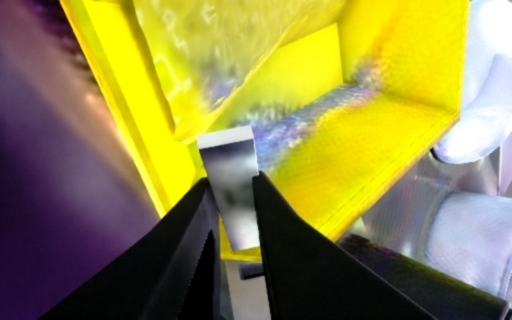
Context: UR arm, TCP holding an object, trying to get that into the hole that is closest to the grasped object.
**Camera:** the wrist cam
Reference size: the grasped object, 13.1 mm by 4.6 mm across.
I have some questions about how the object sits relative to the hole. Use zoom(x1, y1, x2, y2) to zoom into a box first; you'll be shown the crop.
zoom(150, 130, 330, 310)
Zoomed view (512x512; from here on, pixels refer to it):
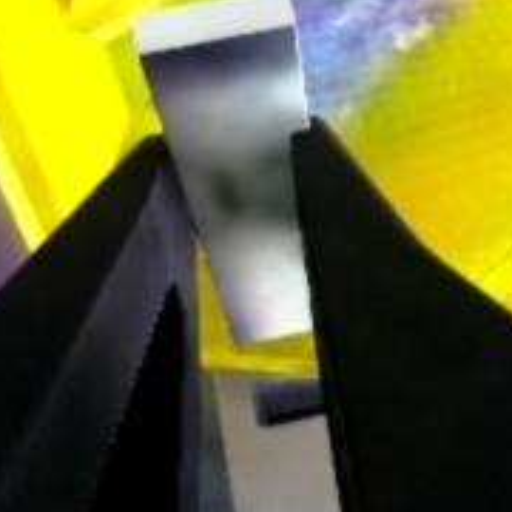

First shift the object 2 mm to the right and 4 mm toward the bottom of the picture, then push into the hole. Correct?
No. Tilt the object's back end 2° to the right and 11° toward the bottom of the picture, pivoting on its leading end. Then make that move, and guide it straight in.

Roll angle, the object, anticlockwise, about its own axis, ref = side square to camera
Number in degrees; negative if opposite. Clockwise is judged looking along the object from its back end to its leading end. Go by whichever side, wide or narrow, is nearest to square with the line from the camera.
-1

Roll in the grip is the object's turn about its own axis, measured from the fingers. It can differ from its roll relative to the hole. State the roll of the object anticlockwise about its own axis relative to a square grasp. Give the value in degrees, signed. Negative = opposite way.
6

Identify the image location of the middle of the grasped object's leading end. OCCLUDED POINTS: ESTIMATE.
x=280, y=319

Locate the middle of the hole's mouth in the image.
x=303, y=394

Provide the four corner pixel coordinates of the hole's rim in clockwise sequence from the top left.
x=249, y=382, x=347, y=361, x=357, y=406, x=257, y=428

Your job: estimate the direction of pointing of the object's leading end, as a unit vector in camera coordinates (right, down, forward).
[0.08, 0.64, 0.77]

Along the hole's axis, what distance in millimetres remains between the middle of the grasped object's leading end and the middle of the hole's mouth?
Unclear when looking along the axis: about 23 to 39 mm. A side view would settle it.

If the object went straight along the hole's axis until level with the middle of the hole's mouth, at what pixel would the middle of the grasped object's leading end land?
x=292, y=369

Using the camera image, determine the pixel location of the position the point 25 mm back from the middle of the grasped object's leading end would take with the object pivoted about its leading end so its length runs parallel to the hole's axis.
x=265, y=257
